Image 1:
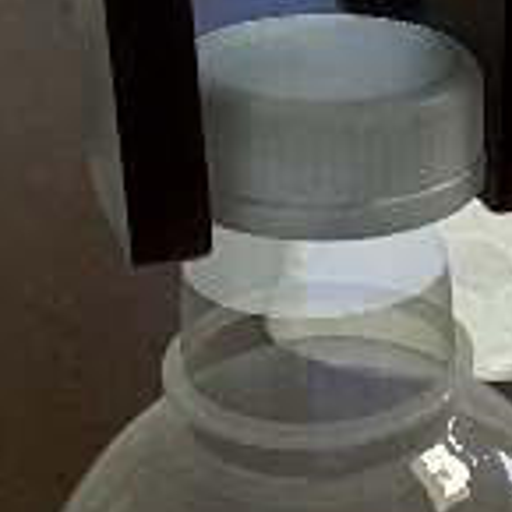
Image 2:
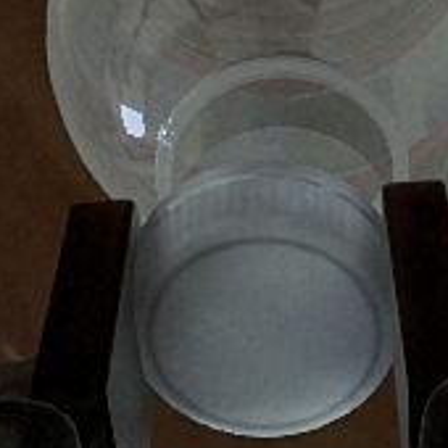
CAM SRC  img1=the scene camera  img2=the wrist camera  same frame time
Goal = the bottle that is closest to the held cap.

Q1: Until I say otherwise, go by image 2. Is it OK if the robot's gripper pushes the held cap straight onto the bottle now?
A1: No. Move the held cap 1.8 mm right and 2.0 mm toward the camera. Then push it straight on.
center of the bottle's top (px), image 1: (317, 254)
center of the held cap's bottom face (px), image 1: (330, 175)
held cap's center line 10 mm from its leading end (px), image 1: (328, 74)
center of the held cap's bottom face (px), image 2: (265, 274)
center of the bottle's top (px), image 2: (282, 224)
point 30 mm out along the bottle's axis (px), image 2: (282, 388)
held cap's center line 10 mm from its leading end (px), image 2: (264, 327)
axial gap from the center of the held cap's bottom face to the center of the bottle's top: 7.1 mm
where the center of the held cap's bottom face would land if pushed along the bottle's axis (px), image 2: (266, 239)
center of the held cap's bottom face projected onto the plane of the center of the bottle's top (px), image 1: (332, 242)
